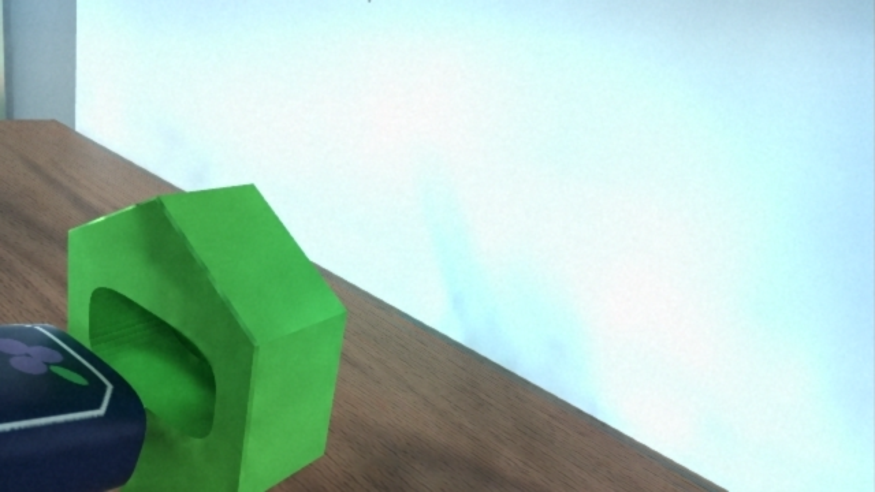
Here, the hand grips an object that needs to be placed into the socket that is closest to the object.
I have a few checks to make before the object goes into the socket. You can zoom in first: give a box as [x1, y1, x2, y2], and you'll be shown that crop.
[0, 152, 340, 492]
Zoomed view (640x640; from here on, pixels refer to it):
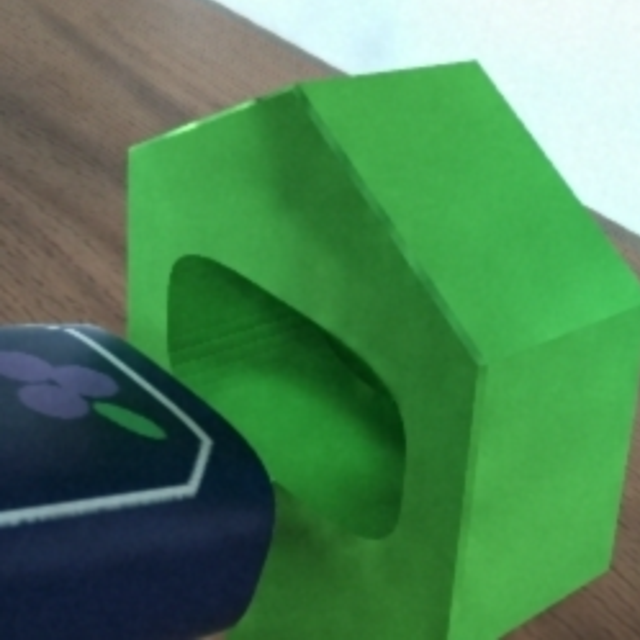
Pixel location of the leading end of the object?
(150, 469)
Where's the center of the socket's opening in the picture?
(276, 391)
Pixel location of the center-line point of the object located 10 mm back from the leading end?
(48, 482)
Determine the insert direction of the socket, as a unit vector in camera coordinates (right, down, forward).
[0.56, -0.18, 0.81]
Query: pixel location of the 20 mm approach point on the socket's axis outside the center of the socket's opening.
(81, 459)
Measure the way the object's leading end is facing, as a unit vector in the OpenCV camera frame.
[0.49, 0.08, 0.87]
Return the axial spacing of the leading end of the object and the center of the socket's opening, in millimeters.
12 mm
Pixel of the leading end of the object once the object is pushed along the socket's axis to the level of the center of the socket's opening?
(257, 429)
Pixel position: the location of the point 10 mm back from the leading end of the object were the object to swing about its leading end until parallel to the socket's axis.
(45, 507)
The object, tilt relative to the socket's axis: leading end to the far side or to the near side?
far side
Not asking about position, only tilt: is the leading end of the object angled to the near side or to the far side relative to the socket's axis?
far side
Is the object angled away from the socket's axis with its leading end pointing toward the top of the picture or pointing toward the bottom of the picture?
down
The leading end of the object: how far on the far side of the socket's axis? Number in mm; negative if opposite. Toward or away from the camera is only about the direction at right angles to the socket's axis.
6
